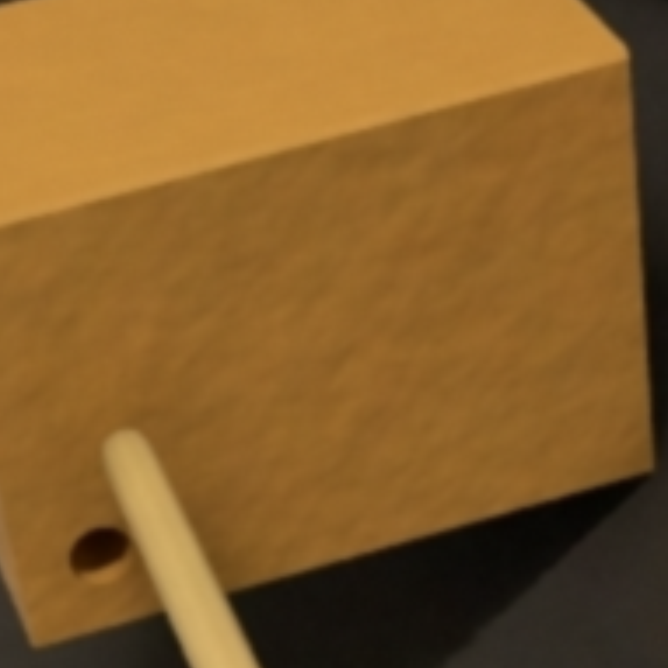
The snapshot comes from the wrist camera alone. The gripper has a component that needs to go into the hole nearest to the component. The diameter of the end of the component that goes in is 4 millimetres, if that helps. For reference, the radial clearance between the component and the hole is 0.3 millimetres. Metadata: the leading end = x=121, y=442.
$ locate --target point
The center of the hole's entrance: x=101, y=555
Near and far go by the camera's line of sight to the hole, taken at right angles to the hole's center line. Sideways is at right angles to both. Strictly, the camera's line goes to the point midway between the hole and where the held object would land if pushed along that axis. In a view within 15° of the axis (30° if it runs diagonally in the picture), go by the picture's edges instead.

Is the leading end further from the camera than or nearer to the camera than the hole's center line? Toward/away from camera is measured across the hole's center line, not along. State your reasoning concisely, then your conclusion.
Leading end at x=121, y=442, hole at x=101, y=555
Gap along the axis ≈ 1.8 mm
Pushed straight in, it lands at x=114, y=429
Its miss has a component of 106.9 px nearer to the camera
Scale that way ≈ 12.05 px/mm
Offset = 106.9 / 12.05 = 8.9 mm
Final answer: Nearer
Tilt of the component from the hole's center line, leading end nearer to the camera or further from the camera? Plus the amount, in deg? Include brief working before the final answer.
If it were straight, the component would be seen about 32° from end-on
It's seen about 42° from end-on
Its rear end leans 42 - 32 = 10° further from the camera, so its leading end points nearer to the camera
Final answer: Nearer, 10 deg
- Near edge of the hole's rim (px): x=89, y=530
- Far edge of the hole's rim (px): x=114, y=580
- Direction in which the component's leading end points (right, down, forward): [-0.33, -0.72, 0.62]
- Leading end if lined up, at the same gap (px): x=107, y=568
